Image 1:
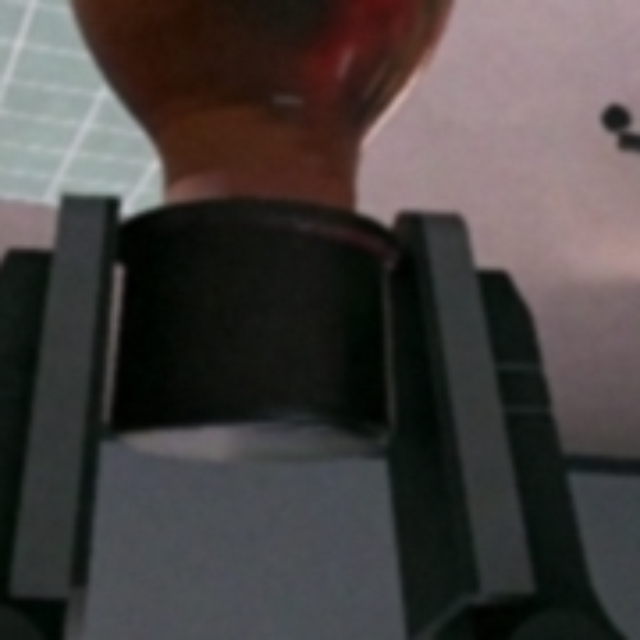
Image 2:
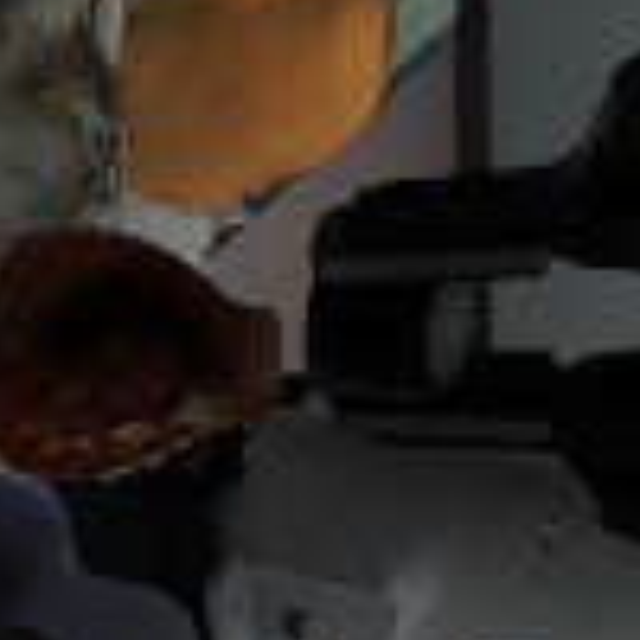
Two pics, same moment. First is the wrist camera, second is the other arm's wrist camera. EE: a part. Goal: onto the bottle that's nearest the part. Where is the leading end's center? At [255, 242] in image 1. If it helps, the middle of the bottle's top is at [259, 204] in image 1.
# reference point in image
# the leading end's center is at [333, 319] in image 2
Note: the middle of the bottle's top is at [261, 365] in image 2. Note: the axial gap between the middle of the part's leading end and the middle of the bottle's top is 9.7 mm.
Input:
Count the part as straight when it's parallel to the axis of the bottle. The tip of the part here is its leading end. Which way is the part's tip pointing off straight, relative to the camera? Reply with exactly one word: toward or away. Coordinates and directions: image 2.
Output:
away

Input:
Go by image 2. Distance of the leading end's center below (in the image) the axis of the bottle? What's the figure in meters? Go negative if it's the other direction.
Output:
-0.0109

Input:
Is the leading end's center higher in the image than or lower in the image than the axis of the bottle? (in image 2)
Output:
higher

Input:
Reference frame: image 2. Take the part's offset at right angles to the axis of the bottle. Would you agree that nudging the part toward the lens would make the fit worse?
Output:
No

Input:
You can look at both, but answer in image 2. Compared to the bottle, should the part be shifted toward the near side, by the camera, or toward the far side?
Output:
Toward the near side, 10.3 mm.
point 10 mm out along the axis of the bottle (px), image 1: [258, 282]
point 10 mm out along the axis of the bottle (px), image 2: [313, 368]
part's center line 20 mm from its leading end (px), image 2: [445, 324]
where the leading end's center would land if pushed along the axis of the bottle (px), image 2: [283, 317]
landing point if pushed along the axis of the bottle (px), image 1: [256, 161]

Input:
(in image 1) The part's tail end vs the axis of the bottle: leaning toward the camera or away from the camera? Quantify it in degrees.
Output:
away, 2°

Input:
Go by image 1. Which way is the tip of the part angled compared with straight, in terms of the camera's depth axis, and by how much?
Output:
Toward the camera, 2°
